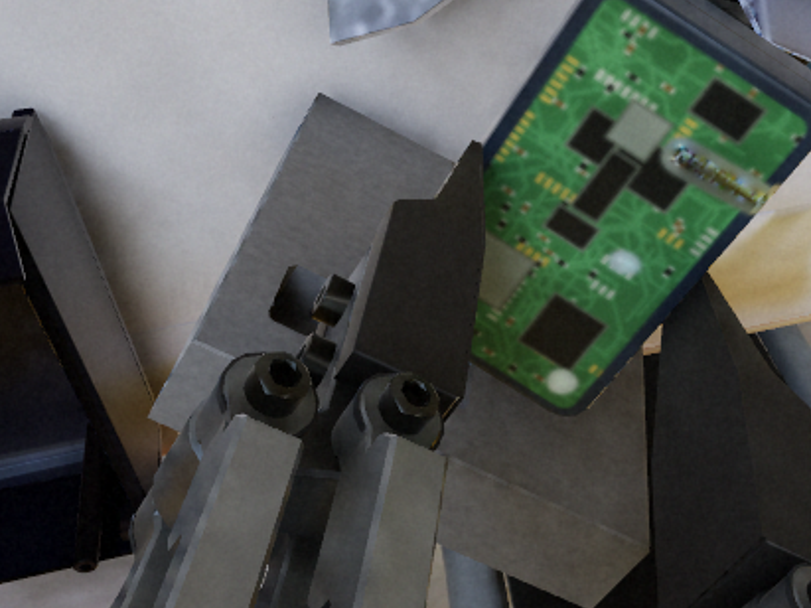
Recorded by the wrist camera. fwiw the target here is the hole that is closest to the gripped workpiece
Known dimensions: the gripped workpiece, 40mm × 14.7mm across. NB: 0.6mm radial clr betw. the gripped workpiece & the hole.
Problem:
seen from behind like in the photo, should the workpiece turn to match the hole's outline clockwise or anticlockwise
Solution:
anticlockwise
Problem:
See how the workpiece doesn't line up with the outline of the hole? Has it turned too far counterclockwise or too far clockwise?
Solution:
clockwise
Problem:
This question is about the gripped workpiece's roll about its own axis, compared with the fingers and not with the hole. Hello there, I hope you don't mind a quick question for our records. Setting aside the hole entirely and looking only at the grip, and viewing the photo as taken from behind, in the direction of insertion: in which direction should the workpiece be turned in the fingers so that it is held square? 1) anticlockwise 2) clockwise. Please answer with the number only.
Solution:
1
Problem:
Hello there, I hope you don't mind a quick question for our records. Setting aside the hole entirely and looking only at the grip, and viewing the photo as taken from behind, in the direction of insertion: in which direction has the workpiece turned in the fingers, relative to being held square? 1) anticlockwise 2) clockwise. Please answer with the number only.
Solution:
2
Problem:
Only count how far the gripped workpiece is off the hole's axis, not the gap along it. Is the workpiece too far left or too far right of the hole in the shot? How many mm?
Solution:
Right, 16 mm
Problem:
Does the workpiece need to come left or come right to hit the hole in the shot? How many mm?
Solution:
Left, 16 mm
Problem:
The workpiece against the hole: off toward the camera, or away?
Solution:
toward the camera
